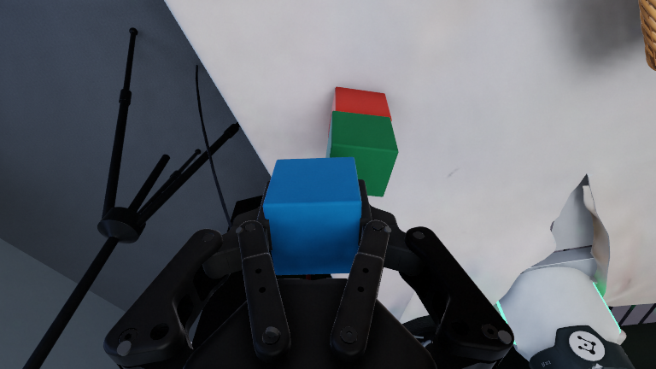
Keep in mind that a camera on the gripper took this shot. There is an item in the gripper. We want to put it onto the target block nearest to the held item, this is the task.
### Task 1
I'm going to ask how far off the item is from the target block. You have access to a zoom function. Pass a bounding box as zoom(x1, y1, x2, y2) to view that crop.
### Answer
zoom(200, 70, 450, 320)
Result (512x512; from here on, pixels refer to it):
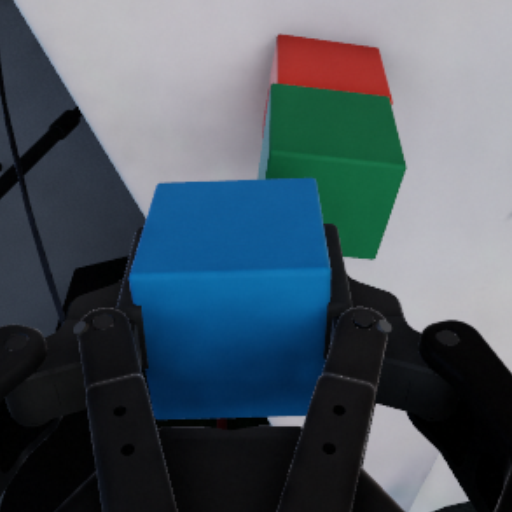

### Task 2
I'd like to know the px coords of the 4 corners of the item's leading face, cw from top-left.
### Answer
[156, 181], [316, 175], [315, 306], [174, 310]

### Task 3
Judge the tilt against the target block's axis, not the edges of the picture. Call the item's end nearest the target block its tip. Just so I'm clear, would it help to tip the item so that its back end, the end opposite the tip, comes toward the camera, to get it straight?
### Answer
No

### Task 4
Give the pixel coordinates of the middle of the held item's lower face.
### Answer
[240, 247]

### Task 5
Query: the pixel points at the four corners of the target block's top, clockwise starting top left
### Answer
[270, 152], [408, 166], [375, 261], [254, 250]

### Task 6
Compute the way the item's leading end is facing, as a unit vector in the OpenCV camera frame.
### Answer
[0.00, -0.53, 0.85]

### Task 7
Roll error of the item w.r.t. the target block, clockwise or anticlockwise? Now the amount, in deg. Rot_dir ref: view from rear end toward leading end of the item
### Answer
Anticlockwise, 9.0°

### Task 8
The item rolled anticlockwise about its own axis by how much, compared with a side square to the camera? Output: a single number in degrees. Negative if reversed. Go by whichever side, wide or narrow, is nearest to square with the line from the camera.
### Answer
5.6

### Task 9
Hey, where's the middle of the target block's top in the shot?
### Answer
[327, 211]

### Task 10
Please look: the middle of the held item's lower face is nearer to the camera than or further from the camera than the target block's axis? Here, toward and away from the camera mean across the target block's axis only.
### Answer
Nearer

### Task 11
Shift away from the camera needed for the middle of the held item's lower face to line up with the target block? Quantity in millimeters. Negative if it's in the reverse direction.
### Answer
16.5

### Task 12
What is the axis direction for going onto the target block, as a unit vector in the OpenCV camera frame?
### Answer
[0.01, -0.68, 0.73]

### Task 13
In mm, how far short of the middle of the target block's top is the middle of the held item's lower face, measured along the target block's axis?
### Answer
35.6 mm
